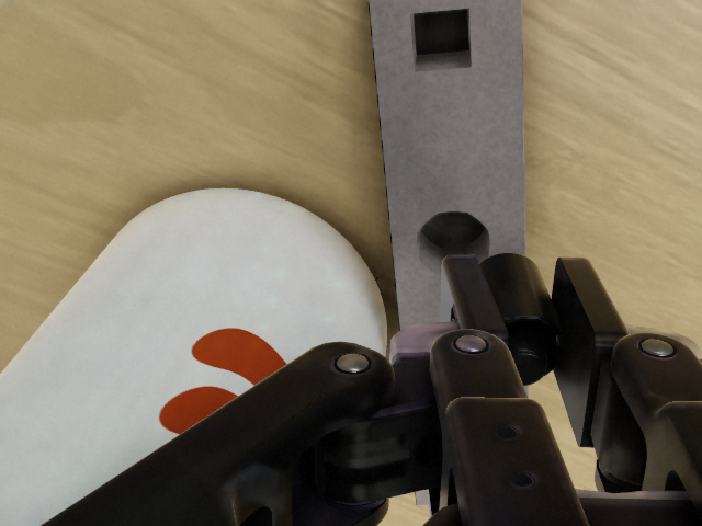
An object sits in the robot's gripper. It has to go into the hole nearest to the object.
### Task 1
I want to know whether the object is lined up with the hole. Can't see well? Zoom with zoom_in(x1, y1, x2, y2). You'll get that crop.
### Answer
zoom_in(330, 110, 630, 410)
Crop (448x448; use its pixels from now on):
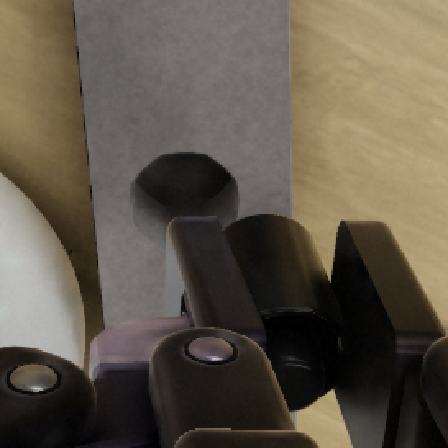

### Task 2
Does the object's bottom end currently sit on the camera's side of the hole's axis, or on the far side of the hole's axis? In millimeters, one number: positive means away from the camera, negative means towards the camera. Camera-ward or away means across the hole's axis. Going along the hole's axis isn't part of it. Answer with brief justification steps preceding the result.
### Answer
Leading end at (261, 255), hole at (183, 202)
Gap along the axis ≈ 24.7 mm
Pushed straight in, it lands at (251, 184)
Its miss has a component of 11.4 px towards the camera
Scale that way ≈ 5.45 px/mm
Offset = 11.4 / 5.45 = 2.1 mm
Answer: -2.1

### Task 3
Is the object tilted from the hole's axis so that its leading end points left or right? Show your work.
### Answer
Leading end at (261, 255)
20 mm back along its center line: (279, 347)
If it were straight, that would be at (271, 326)
The difference has a component of 6.3 px right
At about 7.66 px/mm, that's 6.3 / 7.66 = 0.8 mm
Its tail end leans asin(0.8 / 20) = 2° that way, so its leading end points left
Answer: Left

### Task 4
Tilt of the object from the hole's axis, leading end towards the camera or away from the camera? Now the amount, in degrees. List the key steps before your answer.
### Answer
Leading end at (261, 255)
20 mm back along its center line: (279, 347)
If it were straight, that would be at (271, 326)
The difference has a component of 22.6 px away from the camera
At about 6.39 px/mm, that's 22.6 / 6.39 = 3.5 mm
Its tail end leans asin(3.5 / 20) = 10° that way, so its leading end points towards the camera
Answer: Towards, 10°

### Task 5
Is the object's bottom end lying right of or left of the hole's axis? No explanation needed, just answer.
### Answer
Right

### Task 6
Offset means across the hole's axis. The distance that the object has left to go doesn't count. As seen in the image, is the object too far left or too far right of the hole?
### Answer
Too far right

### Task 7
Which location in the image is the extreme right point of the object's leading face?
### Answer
(316, 249)

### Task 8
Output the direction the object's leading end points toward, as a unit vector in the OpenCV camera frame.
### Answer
[0.03, -0.60, 0.80]

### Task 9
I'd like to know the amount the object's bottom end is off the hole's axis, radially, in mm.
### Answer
11.4 mm
